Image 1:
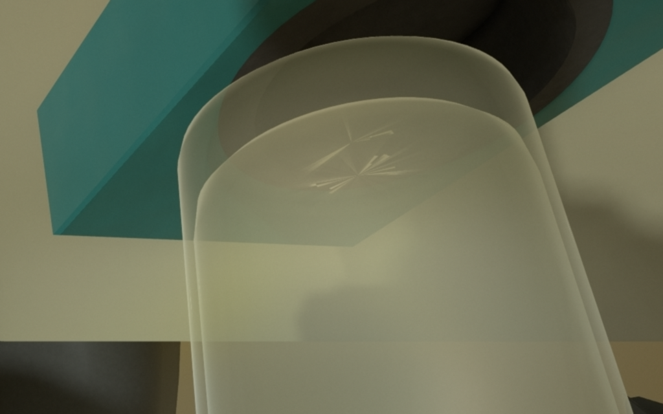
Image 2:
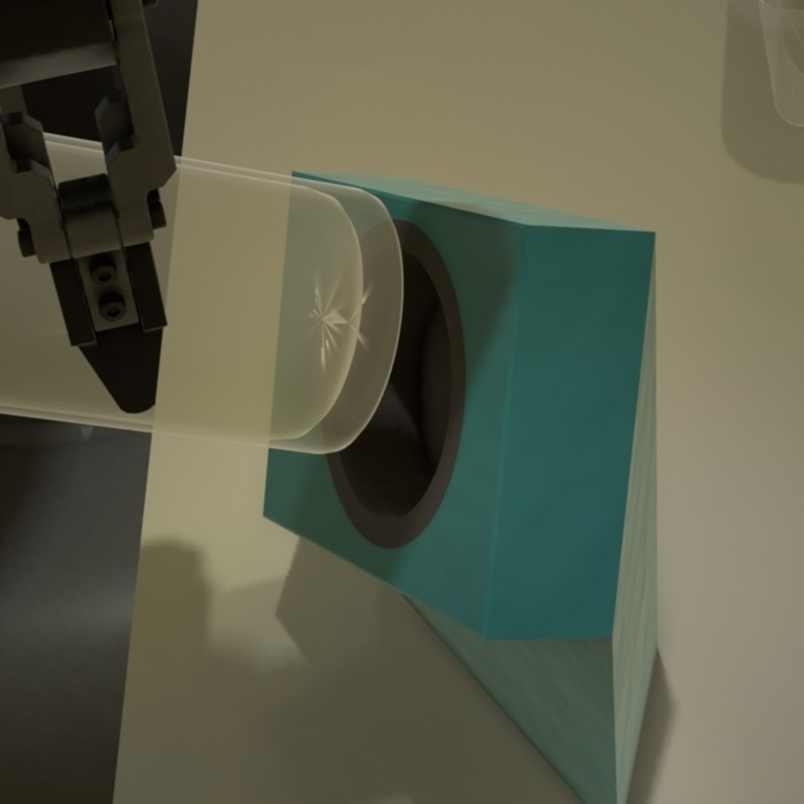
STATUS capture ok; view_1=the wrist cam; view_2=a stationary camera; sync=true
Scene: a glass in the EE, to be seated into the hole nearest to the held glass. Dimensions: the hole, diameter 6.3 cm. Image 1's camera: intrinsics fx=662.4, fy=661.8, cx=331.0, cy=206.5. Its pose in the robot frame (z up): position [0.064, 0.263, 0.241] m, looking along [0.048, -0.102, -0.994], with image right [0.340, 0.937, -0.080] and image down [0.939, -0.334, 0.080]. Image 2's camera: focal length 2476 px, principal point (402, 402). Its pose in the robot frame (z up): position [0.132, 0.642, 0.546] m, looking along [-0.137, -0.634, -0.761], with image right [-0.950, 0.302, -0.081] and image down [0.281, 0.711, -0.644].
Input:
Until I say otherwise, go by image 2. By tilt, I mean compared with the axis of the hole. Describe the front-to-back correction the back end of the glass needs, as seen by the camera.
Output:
Leaning toward the camera
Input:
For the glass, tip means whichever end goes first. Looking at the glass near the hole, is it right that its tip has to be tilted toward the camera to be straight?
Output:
No
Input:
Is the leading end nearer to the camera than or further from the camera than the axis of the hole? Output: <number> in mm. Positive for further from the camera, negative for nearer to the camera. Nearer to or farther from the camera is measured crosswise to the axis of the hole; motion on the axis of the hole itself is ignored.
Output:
6.3
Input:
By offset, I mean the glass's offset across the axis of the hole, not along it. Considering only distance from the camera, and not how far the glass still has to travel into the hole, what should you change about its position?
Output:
Move it closer to the camera
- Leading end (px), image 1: (350, 136)
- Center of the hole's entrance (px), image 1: (415, 95)
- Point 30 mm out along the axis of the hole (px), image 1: (470, 235)
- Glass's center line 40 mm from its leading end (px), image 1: (393, 352)
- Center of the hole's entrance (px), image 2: (388, 383)
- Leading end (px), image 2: (353, 323)
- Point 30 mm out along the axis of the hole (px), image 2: (270, 381)
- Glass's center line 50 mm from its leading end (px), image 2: (150, 292)
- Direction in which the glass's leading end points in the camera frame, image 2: [0.91, 0.13, 0.40]
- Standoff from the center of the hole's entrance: 6.5 mm
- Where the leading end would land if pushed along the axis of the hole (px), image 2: (378, 324)
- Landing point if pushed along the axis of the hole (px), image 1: (340, 107)
